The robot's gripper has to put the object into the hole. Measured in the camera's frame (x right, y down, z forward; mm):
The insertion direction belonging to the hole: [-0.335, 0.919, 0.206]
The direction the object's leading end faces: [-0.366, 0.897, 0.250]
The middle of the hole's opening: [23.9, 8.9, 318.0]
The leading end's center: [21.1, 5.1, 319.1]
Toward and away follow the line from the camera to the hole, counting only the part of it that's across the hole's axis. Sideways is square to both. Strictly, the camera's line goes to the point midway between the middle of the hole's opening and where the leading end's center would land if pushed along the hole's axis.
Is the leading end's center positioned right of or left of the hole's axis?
Left
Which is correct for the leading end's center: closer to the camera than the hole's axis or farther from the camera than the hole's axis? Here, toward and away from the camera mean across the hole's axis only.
Farther
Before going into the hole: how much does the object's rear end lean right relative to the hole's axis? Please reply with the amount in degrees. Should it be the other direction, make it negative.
+2.3
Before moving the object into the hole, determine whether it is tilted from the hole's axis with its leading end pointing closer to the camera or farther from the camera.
Farther
